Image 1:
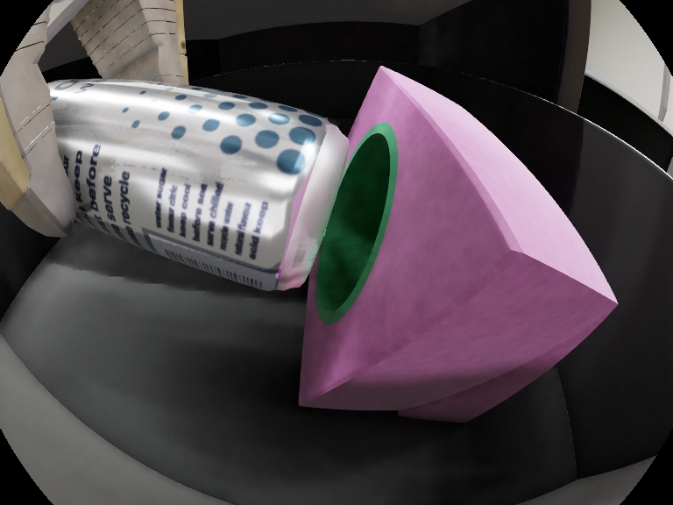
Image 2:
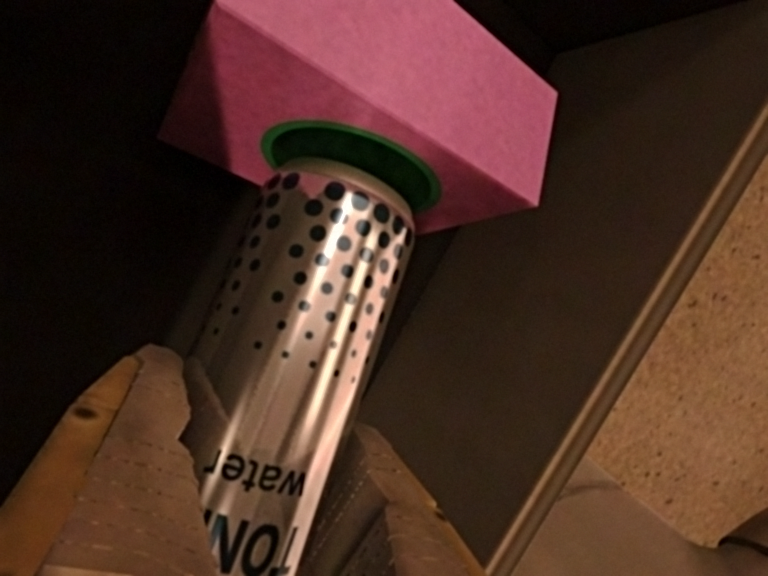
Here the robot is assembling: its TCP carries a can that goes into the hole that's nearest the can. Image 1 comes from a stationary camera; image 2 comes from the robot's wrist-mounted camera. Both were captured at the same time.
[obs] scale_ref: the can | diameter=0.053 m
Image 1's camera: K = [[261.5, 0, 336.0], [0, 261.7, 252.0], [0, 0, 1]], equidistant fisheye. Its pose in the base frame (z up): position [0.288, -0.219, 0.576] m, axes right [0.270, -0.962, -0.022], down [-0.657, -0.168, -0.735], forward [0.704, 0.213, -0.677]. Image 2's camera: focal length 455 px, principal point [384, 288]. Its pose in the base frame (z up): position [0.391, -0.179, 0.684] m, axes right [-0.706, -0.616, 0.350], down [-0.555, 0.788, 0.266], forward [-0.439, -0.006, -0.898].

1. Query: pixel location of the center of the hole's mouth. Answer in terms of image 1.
[346, 220]

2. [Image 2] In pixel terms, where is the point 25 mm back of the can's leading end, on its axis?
[321, 262]

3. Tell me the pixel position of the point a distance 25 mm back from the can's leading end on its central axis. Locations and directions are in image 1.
[244, 188]

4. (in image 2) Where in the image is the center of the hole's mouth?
[351, 176]

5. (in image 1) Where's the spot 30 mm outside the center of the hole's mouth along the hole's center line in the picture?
[249, 193]

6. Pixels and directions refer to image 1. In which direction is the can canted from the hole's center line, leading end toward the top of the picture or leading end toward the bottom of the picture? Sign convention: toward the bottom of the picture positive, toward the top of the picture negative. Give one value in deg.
2

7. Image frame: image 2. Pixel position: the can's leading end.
[347, 195]

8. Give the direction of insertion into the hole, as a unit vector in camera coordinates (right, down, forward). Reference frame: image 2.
[0.23, -0.95, 0.22]

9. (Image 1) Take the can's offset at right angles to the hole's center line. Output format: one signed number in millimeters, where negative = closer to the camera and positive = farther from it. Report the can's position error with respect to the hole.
-0.7

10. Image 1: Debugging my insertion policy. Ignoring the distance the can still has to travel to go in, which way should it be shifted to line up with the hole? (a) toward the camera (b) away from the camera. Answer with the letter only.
b

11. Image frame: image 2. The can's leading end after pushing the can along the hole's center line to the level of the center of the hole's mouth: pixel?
[353, 176]

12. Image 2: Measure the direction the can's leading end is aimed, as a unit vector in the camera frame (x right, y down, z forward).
[0.32, -0.92, 0.24]

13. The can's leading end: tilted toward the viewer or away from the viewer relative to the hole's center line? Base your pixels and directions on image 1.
Toward

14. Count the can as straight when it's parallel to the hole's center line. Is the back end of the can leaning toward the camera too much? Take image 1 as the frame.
No

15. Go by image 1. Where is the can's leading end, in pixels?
[323, 212]

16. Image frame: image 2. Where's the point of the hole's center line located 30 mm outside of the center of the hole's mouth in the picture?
[328, 258]

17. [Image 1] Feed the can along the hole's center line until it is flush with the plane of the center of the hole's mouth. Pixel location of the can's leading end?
[346, 219]

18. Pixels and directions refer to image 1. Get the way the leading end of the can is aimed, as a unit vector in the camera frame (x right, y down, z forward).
[0.94, 0.29, 0.16]

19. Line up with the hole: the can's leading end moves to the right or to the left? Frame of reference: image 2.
Left

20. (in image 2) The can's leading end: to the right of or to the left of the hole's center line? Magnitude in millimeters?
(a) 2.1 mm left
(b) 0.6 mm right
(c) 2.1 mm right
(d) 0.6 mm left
b

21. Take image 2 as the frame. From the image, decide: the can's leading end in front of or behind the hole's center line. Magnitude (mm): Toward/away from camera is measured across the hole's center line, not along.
0.4 mm in front
